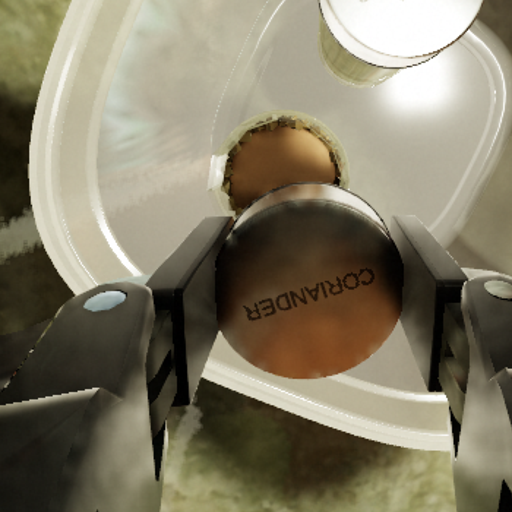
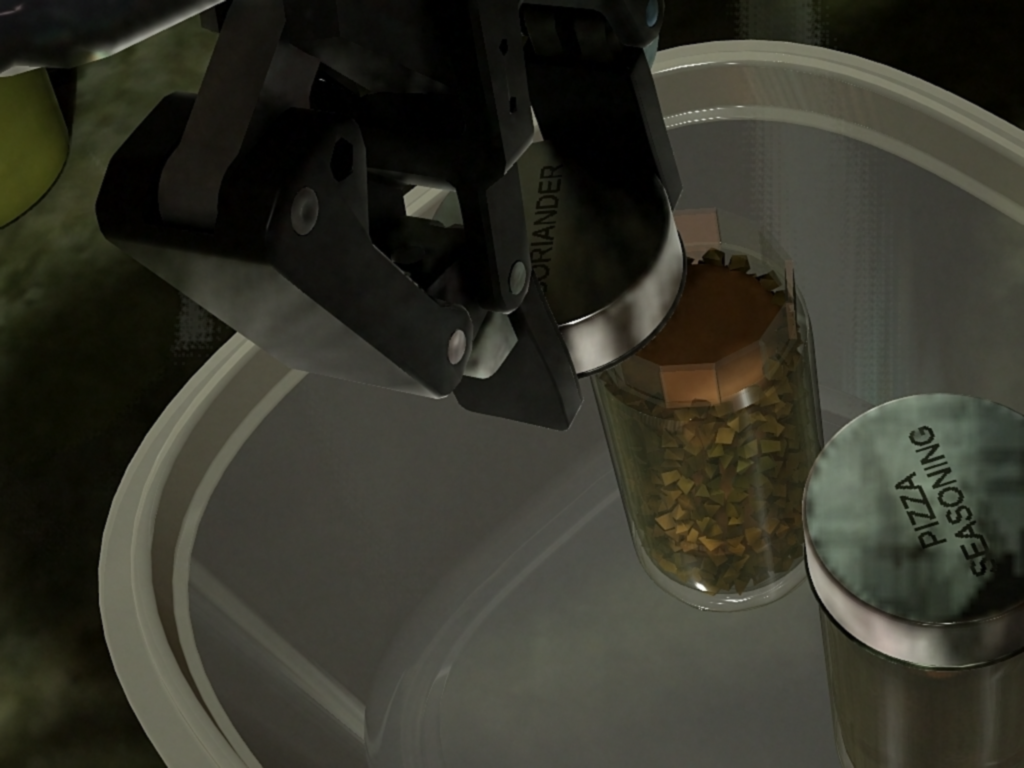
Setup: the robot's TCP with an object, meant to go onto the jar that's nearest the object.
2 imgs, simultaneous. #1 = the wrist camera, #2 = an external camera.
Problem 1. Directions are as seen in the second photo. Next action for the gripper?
Tilt the object's rear end 3° to the right, pivoting on its leading end. Shift the object 21.6 mm to the right and 3.4 mm toward the viewer. Then push it straight on.
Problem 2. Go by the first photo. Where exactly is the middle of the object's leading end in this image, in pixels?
(309, 264)
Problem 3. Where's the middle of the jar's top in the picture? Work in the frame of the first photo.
(278, 185)
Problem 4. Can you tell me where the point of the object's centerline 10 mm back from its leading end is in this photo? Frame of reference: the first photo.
(309, 283)
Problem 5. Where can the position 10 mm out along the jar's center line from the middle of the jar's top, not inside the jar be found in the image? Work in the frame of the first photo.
(274, 192)
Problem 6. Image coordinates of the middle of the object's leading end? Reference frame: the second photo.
(562, 282)
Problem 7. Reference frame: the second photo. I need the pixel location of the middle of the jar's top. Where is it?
(688, 286)
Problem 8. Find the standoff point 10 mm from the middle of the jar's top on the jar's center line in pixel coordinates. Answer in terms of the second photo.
(682, 251)
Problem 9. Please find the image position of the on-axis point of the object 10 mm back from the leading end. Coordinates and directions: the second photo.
(550, 246)
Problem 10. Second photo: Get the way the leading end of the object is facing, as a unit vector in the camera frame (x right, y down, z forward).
[0.23, 0.59, 0.78]
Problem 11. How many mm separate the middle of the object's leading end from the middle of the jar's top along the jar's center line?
4.7 mm
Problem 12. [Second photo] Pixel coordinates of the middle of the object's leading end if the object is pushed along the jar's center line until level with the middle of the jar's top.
(566, 299)
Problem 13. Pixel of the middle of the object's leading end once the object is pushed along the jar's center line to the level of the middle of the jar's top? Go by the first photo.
(309, 258)
